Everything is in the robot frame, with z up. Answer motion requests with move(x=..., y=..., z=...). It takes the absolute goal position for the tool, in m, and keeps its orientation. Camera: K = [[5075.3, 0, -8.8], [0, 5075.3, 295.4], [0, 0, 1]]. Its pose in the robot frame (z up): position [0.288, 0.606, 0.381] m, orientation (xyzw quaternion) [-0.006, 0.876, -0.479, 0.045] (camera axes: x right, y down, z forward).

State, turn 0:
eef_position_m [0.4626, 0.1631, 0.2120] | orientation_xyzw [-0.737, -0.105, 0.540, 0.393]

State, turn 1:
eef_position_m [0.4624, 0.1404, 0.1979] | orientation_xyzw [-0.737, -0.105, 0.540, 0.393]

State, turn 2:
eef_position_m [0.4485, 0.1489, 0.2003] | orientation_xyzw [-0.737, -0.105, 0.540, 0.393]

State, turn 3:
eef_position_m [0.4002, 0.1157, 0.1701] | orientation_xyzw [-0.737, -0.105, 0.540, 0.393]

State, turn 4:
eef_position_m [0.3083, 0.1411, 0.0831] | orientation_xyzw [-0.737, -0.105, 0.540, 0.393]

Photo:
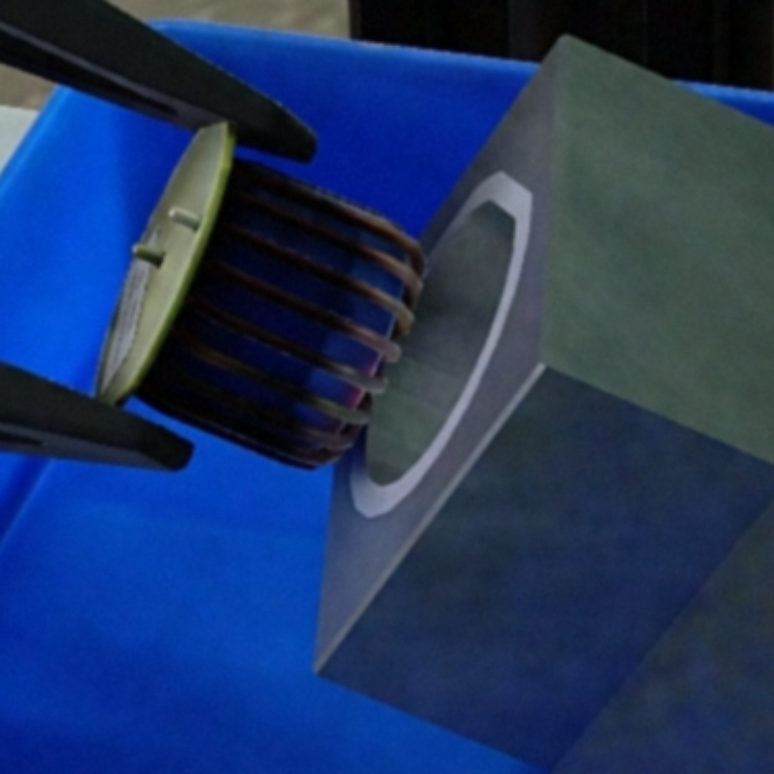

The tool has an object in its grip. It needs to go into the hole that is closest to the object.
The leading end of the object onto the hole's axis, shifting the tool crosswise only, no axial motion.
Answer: move(x=0.3034, y=0.1502, z=0.0917)
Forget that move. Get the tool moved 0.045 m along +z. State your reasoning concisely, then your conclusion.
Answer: Now at [0.3083, 0.1411, 0.0831]
Move by [0.0000, 0.0000, 0.0450]
x: 0.3083 + 0.0000 = 0.3083
y: 0.1411 + 0.0000 = 0.1411
z: 0.0831 + 0.0450 = 0.1281
Answer: move(x=0.3083, y=0.1411, z=0.1281)
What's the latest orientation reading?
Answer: [-0.737, -0.105, 0.540, 0.393]
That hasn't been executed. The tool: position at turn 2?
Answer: [0.4485, 0.1489, 0.2003]
